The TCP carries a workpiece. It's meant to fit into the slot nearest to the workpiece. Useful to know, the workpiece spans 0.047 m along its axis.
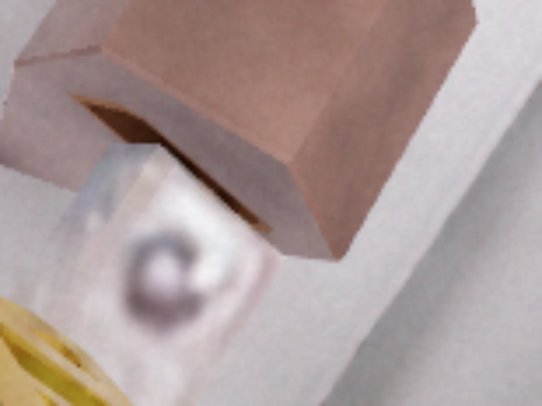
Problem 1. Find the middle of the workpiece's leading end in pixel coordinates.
(208, 193)

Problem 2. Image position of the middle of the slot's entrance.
(172, 163)

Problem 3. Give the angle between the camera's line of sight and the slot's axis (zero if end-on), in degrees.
72°

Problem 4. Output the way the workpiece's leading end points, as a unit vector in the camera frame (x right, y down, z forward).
[0.54, -0.82, 0.21]

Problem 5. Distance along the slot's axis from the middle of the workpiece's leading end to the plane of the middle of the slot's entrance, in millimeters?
4 mm

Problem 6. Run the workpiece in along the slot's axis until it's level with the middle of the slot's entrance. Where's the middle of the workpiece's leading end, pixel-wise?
(233, 153)

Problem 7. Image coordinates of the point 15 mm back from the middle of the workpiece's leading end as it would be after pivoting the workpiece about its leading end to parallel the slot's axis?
(109, 355)

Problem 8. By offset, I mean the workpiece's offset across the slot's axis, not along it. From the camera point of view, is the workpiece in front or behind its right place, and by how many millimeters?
In front, 11 mm

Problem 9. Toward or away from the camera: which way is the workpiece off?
Toward the camera

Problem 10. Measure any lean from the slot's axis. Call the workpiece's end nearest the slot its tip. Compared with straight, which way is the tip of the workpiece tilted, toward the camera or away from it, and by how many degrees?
Toward the camera, 2°

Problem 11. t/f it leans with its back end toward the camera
false
